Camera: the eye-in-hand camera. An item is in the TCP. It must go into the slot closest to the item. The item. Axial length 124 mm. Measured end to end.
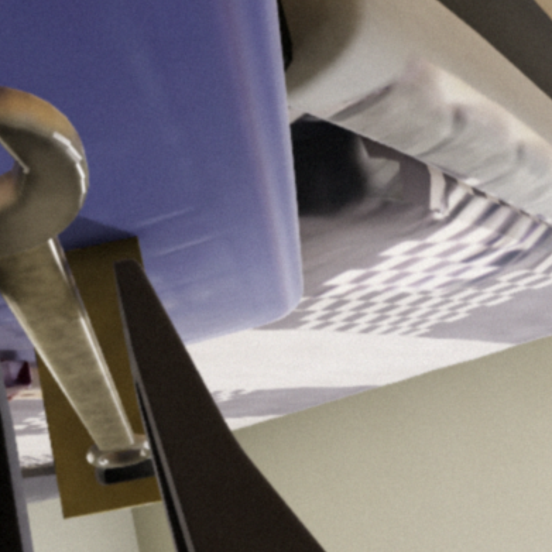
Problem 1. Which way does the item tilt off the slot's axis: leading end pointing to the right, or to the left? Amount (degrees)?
right, 4 deg
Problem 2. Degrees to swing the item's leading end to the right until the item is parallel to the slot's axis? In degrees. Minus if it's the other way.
-4
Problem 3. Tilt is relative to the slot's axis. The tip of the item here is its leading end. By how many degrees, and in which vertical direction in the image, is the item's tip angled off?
11° down
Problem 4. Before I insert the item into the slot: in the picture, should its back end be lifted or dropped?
Dropped
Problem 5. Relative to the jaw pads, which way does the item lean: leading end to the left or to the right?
right
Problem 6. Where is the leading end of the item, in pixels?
x=126, y=460
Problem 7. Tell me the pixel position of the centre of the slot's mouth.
x=131, y=467
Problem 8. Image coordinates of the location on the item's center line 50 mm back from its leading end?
x=92, y=394
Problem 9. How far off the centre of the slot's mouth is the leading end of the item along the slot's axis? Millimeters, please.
Unclear when looking along the axis: roughly 18 to 40 mm. A look from the side would help.
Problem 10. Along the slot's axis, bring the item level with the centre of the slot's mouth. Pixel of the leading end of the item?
x=131, y=468
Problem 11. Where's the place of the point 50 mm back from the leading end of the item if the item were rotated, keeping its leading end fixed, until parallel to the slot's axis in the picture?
x=111, y=442
